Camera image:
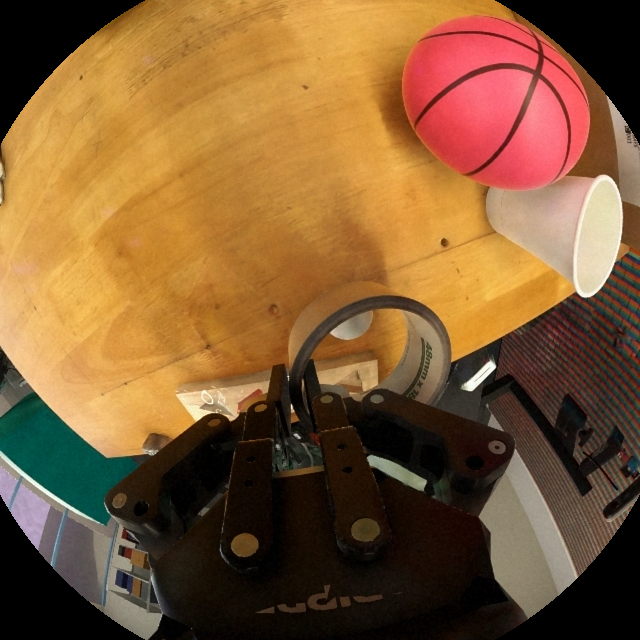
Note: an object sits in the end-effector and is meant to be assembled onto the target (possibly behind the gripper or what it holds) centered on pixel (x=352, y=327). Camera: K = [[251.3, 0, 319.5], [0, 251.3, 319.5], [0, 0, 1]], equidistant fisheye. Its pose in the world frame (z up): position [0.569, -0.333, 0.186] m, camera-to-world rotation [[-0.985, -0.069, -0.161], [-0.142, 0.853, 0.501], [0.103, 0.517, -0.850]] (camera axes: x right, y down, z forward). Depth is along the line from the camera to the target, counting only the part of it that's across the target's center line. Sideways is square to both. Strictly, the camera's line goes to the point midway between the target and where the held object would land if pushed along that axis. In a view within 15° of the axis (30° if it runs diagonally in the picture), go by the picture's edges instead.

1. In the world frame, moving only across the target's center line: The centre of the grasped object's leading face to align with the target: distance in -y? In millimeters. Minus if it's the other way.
7.4
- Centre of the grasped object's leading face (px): [355, 347]
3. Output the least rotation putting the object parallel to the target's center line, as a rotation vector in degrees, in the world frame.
[-14, 0, 0]
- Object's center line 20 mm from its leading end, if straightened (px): [362, 366]
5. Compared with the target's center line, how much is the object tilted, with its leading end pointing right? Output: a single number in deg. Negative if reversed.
-7
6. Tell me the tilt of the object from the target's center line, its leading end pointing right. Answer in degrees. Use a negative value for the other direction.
-7
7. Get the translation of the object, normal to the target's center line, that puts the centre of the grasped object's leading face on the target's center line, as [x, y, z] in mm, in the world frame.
[1.2, -7.4, 0.0]
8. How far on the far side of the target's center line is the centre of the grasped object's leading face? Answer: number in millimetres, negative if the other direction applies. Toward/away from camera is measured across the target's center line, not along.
7.1
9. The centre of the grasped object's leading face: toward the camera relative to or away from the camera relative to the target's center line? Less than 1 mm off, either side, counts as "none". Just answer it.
Away
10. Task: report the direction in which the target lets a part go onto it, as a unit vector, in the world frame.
[0.00, 0.00, -1.00]
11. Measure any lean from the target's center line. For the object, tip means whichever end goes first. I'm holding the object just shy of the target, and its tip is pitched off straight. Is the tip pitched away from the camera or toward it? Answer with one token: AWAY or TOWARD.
AWAY
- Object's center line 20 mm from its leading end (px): [364, 360]
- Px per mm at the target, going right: 1.4
